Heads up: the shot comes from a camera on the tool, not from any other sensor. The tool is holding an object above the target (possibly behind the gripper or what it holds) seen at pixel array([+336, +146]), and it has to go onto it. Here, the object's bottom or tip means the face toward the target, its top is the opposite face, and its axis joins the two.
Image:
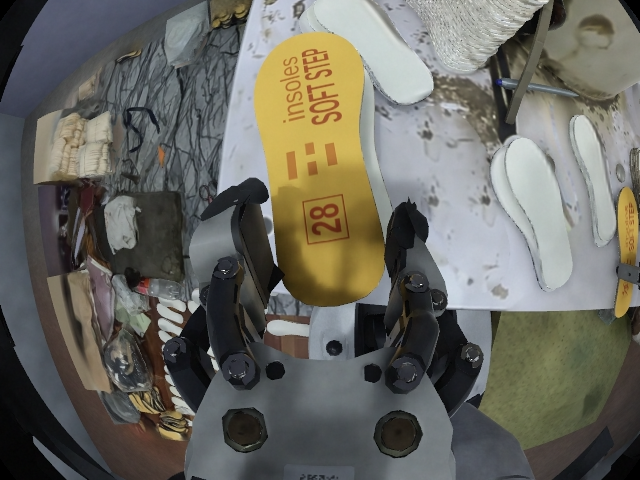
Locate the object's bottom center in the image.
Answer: (309, 136)
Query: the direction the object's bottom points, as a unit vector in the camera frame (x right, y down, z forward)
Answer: [0.19, 0.14, 0.97]
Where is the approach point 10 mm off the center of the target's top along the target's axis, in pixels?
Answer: (335, 142)
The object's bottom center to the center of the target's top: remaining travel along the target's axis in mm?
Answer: Hard to tell at this size: about 41 to 63 mm. A closer look would settle it.
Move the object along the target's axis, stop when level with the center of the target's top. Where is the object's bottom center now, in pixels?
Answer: (320, 155)
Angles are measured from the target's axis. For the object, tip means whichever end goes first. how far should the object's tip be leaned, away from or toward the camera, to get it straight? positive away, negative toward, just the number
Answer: +13°
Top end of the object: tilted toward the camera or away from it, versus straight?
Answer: Away
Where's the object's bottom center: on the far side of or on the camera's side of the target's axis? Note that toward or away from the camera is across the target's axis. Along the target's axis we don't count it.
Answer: camera's side
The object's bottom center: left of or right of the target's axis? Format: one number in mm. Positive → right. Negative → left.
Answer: -15
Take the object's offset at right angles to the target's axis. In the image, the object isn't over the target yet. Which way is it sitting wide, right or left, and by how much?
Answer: Left, 15 mm
